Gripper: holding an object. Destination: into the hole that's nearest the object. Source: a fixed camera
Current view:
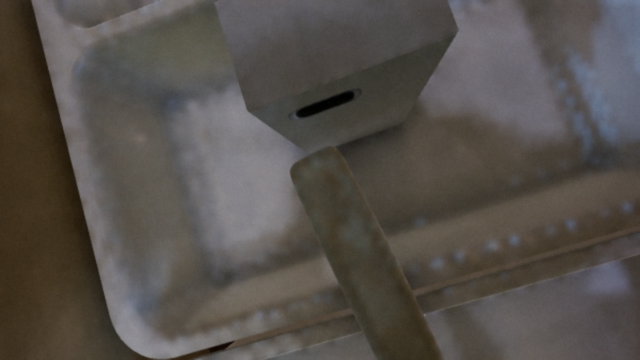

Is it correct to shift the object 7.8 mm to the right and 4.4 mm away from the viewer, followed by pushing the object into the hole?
No. Swing the object's back end 8° to the left and 8° away from the viewer, pivoting on its leading end. Then make that move, and push it straight in.
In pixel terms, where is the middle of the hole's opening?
(325, 105)
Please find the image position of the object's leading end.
(310, 154)
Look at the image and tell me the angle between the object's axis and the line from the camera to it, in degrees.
71
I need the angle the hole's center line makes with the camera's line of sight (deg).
71
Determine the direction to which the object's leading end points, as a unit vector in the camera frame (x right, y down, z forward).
[-0.42, -0.88, 0.23]
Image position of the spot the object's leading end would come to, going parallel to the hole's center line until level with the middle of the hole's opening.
(296, 109)
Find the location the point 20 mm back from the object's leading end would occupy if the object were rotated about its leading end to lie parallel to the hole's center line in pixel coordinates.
(334, 229)
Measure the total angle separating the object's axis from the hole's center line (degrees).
12
